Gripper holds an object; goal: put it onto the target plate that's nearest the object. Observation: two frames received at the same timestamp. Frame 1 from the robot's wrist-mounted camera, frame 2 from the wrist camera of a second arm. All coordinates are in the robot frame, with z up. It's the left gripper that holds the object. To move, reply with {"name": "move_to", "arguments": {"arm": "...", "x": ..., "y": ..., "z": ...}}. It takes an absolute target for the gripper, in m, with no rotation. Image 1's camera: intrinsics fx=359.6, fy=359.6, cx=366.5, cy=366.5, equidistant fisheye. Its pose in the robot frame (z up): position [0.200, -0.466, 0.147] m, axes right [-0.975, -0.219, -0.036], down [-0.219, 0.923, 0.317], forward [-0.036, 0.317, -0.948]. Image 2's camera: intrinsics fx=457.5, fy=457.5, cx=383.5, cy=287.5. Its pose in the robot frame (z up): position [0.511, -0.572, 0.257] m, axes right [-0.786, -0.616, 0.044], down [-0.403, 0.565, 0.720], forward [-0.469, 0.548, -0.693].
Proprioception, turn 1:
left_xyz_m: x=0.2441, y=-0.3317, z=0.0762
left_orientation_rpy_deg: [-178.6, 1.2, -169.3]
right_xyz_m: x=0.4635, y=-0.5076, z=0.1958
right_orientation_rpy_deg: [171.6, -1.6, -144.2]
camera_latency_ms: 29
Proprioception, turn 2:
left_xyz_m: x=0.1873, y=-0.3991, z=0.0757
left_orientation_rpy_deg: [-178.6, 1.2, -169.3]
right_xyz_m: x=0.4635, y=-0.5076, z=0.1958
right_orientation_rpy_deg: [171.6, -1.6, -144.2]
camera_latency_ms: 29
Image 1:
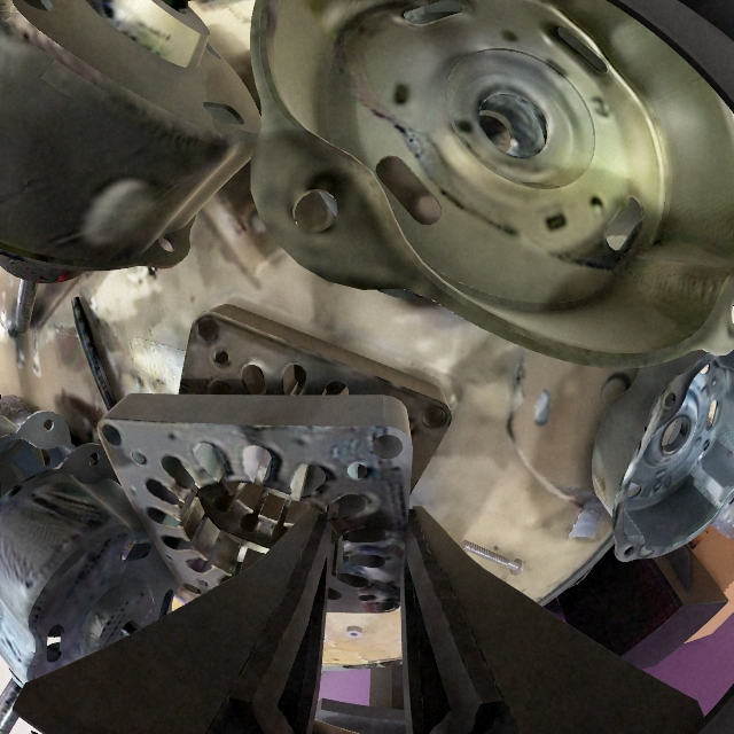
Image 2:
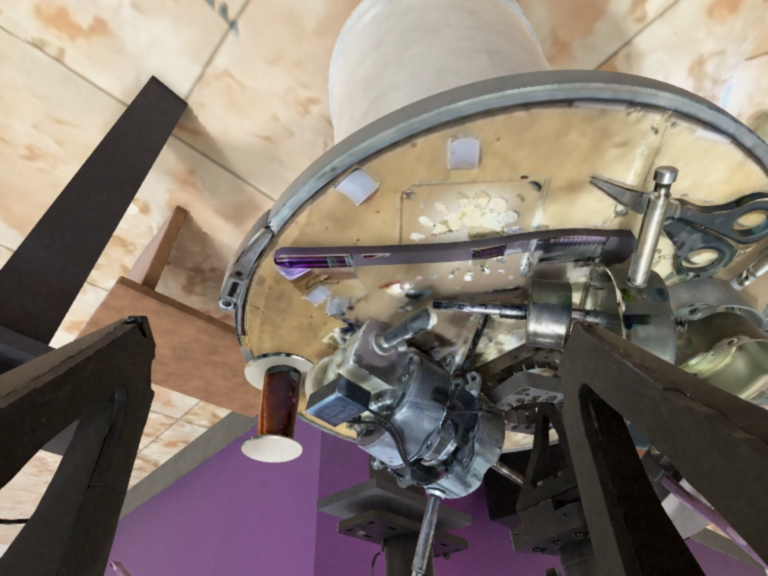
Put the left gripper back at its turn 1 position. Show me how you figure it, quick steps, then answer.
Now at x=0.1873, y=-0.3991, z=0.0757
Move by x=0.0568, y=0.0674, z=0.0005
x: 0.1873 + 0.0568 = 0.2441
y: -0.3991 + 0.0674 = -0.3317
z: 0.0757 + 0.0005 = 0.0762
Answer: {"name": "move_to", "arguments": {"arm": "left", "x": 0.2441, "y": -0.3317, "z": 0.0762}}
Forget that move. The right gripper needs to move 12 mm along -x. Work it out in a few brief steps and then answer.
Now at x=0.4635, y=-0.5076, z=0.1958
Move by x=-0.0120, y=0.0000, z=0.0000
x: 0.4635 - 0.0120 = 0.4515
y: -0.5076 + 0.0000 = -0.5076
z: 0.1958 + 0.0000 = 0.1958
Answer: {"name": "move_to", "arguments": {"arm": "right", "x": 0.4515, "y": -0.5076, "z": 0.1958}}
